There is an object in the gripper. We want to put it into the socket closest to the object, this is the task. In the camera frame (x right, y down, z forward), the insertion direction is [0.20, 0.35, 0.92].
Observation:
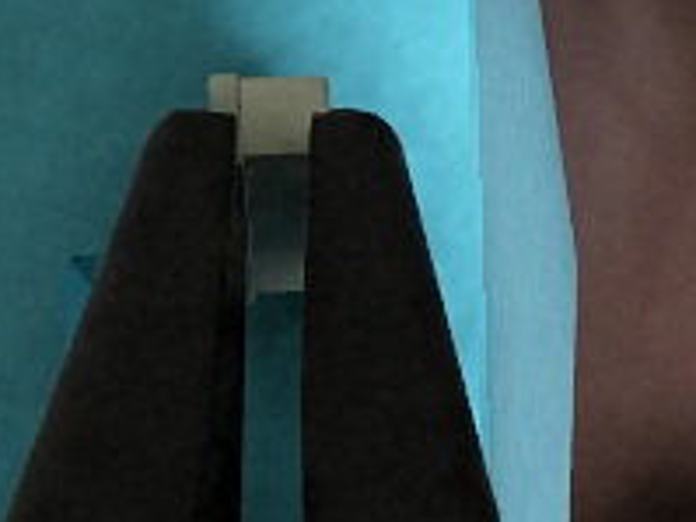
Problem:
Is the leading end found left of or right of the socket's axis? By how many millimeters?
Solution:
right, 9.6 mm
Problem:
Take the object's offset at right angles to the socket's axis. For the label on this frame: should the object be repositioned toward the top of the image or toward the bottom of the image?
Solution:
Top
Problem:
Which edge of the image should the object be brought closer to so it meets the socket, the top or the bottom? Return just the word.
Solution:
top
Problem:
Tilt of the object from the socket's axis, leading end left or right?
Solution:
left
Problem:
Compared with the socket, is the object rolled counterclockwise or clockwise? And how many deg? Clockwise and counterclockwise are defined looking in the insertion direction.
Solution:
counterclockwise, 3°
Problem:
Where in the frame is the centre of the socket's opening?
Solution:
x=154, y=329
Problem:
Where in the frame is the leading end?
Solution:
x=279, y=262
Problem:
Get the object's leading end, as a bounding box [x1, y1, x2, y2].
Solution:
[225, 221, 333, 305]
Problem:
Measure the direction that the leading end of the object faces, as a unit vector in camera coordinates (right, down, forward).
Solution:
[0.00, 0.37, 0.93]
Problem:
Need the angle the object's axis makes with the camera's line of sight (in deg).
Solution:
20°
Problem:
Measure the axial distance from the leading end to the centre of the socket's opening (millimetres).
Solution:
13.5 mm
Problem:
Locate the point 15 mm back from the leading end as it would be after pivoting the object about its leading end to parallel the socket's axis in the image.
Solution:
x=205, y=150
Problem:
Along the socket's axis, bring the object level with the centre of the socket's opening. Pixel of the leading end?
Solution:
x=333, y=343
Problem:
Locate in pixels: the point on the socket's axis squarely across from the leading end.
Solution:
x=84, y=248
